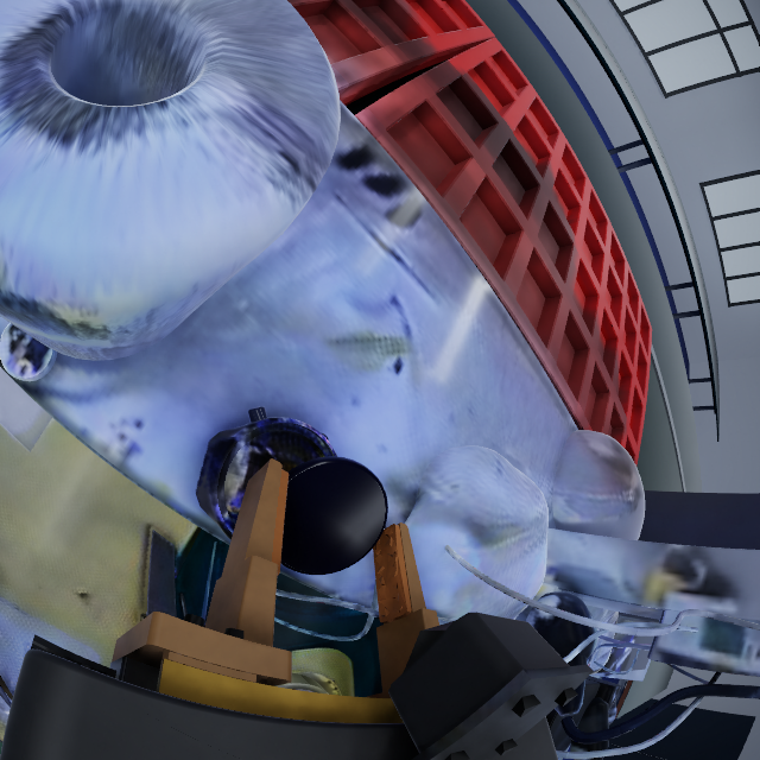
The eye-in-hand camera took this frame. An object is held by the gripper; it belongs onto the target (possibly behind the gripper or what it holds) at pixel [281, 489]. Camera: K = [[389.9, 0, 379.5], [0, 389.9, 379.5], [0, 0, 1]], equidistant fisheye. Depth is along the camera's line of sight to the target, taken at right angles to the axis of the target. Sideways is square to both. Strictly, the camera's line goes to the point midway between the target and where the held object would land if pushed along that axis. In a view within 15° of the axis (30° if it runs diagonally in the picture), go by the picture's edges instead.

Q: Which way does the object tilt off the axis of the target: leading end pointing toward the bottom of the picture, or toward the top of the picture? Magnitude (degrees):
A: Up, 17 degrees

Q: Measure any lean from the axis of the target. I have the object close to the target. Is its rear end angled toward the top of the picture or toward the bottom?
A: Bottom

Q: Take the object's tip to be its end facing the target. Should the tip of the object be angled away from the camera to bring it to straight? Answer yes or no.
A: no

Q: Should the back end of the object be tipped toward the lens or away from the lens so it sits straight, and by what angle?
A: Away from the lens, 4°

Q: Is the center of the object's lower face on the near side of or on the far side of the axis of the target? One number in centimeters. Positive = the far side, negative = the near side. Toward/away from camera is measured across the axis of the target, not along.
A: 1.57

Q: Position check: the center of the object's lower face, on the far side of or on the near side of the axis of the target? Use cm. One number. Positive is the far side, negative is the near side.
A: 1.57

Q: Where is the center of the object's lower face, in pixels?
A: (326,518)

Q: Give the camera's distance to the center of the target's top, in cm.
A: 13.3 cm

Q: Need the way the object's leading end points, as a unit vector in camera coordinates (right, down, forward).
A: [-0.44, -0.14, 0.89]

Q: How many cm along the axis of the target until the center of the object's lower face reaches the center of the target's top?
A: 0.78 cm

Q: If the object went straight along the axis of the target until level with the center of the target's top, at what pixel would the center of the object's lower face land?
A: (315,513)
